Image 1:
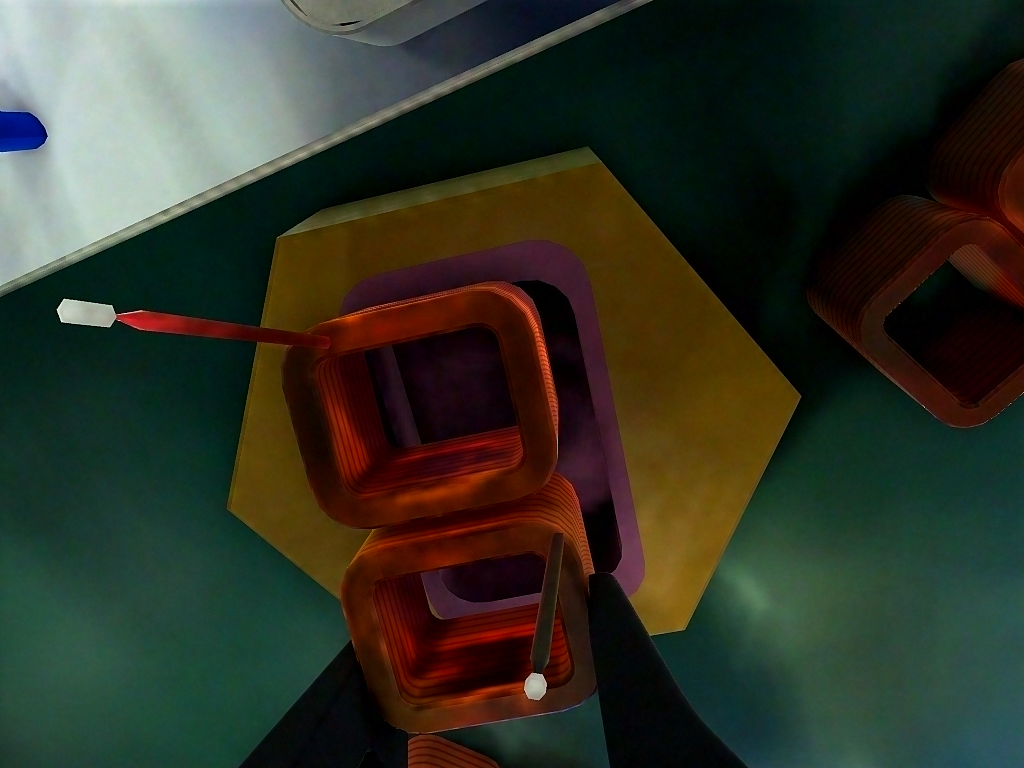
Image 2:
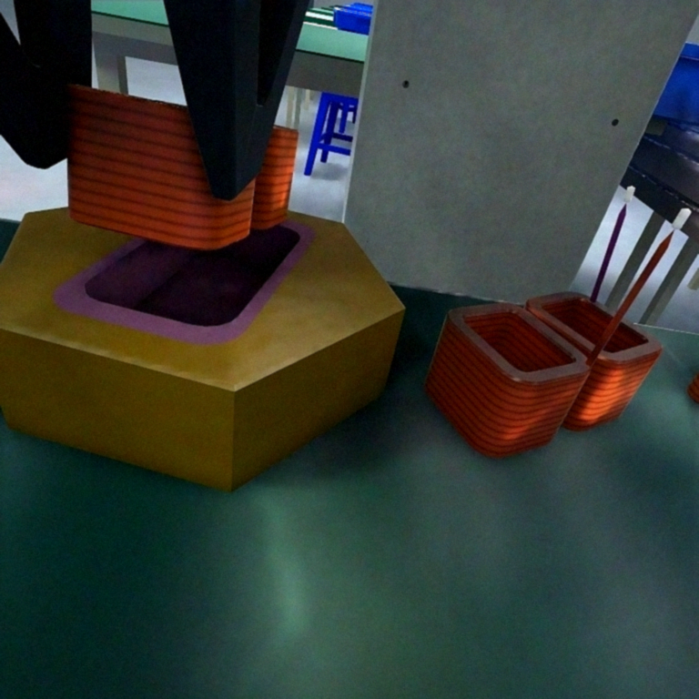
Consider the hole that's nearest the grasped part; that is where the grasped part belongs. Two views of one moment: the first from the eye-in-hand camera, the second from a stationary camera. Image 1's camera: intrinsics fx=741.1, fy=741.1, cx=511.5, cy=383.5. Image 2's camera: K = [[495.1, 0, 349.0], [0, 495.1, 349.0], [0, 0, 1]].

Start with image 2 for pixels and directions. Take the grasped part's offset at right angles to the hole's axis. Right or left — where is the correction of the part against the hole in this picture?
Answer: Right

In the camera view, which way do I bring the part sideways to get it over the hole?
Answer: To the right

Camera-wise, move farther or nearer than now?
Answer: Nearer

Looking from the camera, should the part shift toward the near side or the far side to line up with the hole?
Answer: Near side

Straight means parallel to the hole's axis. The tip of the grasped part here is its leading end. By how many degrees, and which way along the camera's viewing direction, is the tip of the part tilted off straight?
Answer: 11° toward the camera

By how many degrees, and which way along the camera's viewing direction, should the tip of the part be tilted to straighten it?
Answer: 11° away from the camera

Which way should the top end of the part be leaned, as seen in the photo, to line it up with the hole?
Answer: Left

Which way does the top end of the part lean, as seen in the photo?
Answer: Right

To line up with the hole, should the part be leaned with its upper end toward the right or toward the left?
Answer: Its upper end should be leaned toward the left.
